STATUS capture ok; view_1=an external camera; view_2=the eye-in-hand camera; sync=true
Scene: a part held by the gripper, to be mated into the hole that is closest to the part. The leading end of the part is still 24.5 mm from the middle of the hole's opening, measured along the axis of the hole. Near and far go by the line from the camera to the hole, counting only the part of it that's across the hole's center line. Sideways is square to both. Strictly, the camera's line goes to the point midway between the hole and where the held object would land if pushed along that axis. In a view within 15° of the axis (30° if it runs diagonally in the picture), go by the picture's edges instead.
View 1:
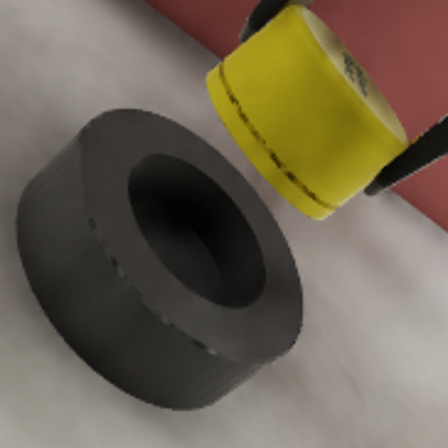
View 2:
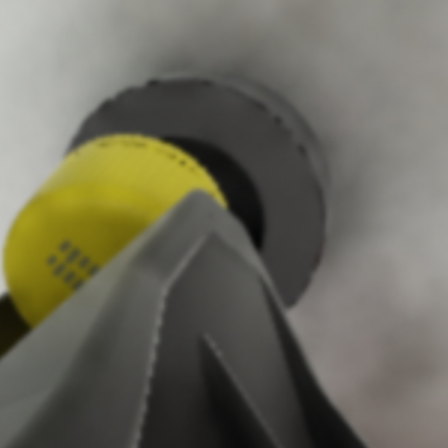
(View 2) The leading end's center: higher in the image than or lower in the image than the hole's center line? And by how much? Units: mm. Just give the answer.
Higher, 7 mm
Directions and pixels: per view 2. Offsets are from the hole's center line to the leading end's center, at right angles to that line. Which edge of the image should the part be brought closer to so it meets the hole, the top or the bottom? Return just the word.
bottom
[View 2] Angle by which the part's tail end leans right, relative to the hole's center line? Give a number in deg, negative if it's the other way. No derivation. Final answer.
6.1
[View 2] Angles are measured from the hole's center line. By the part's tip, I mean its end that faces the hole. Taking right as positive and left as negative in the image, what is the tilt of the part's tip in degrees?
-6.1°
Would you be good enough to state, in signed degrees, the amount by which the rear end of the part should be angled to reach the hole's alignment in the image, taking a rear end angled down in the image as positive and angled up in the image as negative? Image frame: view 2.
-9.8°
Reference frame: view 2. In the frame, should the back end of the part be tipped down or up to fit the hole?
up
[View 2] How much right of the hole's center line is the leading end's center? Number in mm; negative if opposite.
-1
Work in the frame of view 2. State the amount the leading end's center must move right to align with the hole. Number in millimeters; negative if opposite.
1
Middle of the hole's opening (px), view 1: (200, 229)
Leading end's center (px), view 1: (267, 146)
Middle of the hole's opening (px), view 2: (178, 221)
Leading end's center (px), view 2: (134, 224)
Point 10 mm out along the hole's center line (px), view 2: (163, 236)
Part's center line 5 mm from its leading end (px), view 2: (126, 239)
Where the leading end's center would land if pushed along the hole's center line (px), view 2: (177, 187)
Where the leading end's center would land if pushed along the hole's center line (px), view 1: (174, 224)
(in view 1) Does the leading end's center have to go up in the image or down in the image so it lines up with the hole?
Down
